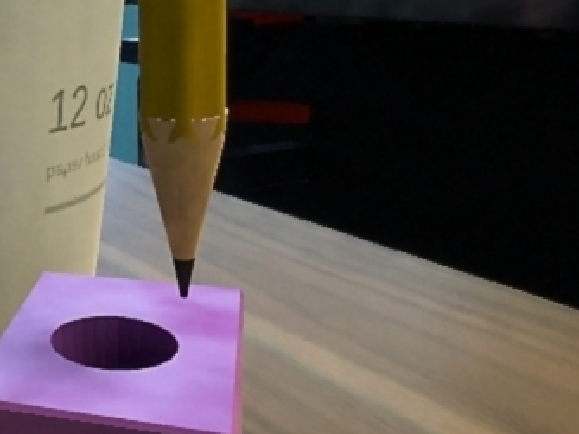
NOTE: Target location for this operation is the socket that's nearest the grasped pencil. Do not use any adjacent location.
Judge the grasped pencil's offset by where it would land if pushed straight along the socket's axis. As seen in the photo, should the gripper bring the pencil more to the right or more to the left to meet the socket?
It should bring it more to the left.

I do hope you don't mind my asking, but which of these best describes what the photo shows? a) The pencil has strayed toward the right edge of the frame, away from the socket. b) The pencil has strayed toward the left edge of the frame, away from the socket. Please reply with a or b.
a

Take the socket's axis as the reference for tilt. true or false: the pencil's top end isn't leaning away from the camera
true

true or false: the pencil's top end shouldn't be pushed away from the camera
false

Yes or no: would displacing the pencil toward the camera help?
No

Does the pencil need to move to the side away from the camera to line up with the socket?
Yes

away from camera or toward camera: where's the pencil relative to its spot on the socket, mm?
toward camera, 2.1 mm
